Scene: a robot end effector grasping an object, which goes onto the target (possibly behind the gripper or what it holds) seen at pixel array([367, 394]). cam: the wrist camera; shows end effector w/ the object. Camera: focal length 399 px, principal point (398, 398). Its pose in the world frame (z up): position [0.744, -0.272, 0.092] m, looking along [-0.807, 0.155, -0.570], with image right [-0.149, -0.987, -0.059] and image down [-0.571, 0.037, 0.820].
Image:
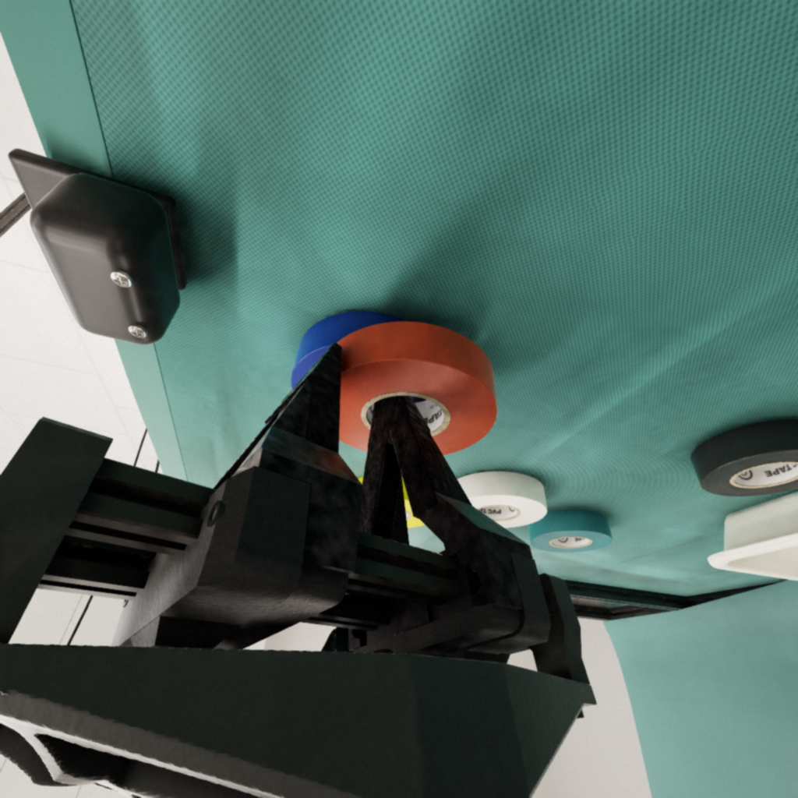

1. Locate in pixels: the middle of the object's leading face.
(407, 382)
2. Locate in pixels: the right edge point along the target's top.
(443, 402)
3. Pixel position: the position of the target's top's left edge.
(290, 387)
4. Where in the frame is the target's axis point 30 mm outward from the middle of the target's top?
(360, 450)
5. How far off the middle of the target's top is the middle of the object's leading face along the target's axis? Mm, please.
2.4 mm
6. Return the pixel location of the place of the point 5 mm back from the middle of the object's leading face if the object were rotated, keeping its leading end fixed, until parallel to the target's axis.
(406, 391)
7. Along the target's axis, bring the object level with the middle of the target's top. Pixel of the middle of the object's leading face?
(407, 378)
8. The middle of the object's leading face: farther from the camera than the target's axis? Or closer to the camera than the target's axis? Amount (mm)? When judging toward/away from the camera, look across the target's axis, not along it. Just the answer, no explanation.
16.1 mm closer
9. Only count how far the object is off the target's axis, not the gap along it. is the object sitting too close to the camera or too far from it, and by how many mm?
too close to the camera, 16.1 mm
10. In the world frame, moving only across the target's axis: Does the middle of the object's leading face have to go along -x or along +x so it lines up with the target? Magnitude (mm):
11.6 mm -x
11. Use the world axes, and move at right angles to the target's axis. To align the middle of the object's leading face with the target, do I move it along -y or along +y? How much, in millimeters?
20.9 mm +y
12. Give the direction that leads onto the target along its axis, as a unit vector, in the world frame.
[0.00, 0.00, -1.00]
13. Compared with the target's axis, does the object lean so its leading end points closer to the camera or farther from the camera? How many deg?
0°
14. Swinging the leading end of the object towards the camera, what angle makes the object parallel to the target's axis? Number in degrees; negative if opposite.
0
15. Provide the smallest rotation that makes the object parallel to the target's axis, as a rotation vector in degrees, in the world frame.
[-1, 0, 0]
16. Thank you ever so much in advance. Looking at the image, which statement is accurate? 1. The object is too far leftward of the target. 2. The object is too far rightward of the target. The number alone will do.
2
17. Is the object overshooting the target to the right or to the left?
right
